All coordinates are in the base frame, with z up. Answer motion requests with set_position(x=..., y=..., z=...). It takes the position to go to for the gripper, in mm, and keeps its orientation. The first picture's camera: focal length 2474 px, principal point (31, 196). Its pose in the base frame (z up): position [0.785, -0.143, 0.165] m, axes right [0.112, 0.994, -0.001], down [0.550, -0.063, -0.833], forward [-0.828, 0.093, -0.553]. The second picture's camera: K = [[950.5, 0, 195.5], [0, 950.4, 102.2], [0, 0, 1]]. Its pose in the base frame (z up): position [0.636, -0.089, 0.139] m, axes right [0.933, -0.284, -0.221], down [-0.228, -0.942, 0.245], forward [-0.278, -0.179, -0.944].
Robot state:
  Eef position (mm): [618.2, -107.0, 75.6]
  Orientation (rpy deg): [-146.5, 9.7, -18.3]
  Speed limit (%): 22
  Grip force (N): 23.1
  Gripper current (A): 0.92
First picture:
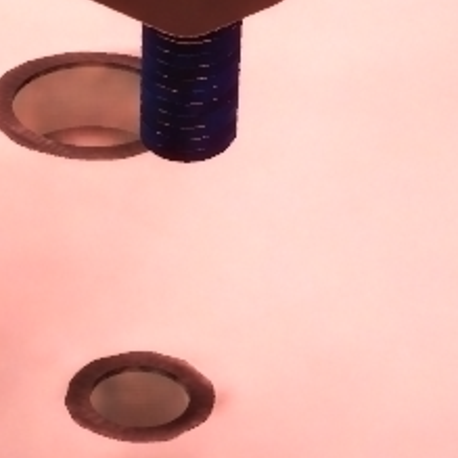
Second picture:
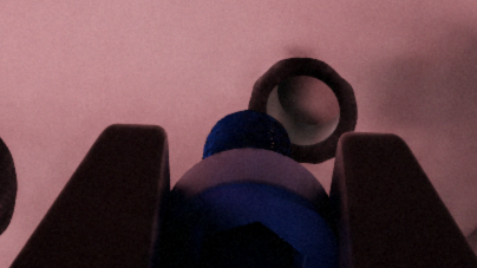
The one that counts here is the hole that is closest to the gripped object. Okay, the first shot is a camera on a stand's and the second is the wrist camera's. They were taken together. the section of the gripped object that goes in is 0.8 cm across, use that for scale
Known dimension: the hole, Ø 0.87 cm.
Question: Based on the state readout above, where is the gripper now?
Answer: [618.2, -107.0, 75.6]
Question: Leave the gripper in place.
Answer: set_position(x=618.2, y=-107.0, z=75.6)
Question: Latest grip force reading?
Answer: 23.1 N
